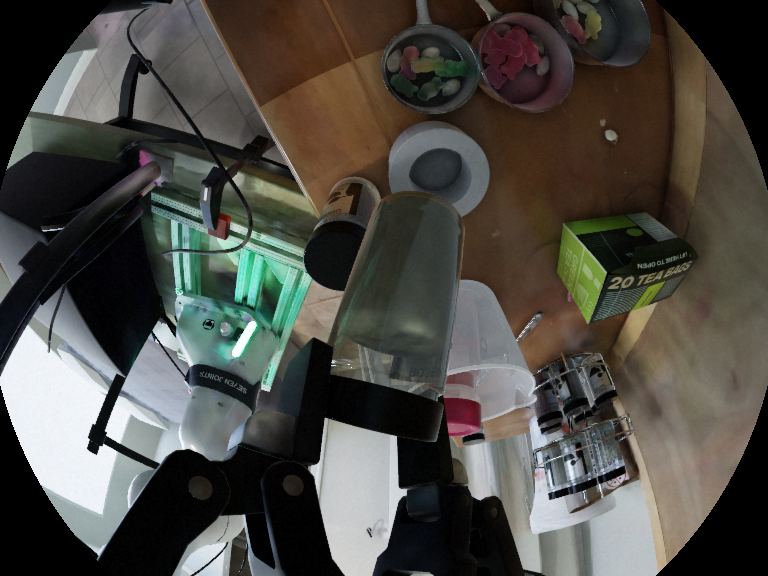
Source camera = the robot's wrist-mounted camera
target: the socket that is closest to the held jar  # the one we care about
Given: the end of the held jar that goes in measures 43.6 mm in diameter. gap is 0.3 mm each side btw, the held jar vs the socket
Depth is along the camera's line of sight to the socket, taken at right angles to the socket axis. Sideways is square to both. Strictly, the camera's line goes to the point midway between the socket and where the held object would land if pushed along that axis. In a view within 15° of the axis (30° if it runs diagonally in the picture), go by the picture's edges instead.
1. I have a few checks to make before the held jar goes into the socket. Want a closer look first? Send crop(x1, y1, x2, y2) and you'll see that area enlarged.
crop(210, 90, 630, 510)
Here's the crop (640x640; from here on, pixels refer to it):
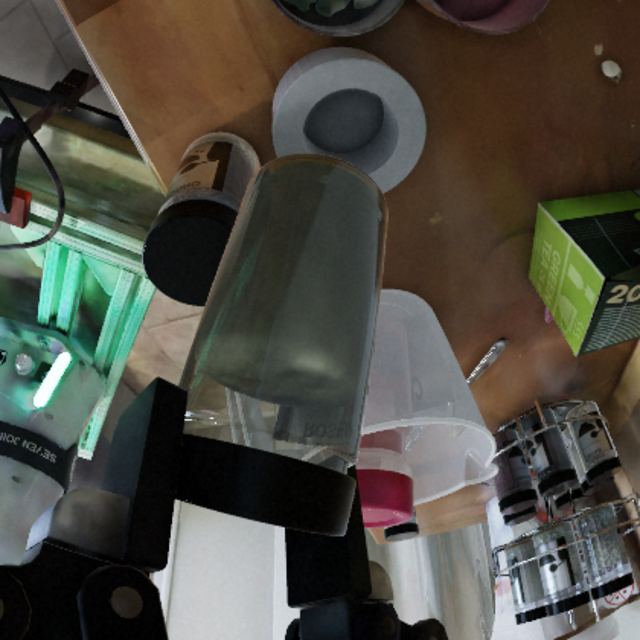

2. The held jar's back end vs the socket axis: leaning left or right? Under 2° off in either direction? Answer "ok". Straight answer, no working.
Left

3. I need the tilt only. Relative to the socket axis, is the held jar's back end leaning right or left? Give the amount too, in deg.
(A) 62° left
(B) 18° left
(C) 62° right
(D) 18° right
B

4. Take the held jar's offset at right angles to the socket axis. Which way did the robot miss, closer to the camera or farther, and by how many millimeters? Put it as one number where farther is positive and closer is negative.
-9.5 mm

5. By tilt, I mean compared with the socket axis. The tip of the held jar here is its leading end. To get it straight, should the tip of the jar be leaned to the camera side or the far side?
Lean it 12° to the far side.
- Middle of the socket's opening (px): (351, 134)
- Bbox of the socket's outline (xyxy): [302, 88, 398, 177]
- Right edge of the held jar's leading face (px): (386, 200)
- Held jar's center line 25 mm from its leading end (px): (302, 270)
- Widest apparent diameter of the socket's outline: 96 px
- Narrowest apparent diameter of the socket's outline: 88 px
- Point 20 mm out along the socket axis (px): (359, 151)
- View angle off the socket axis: 23°
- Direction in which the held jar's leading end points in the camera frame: [0.23, -0.85, 0.48]
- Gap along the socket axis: 68.3 mm
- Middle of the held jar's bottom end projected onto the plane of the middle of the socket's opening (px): (303, 129)
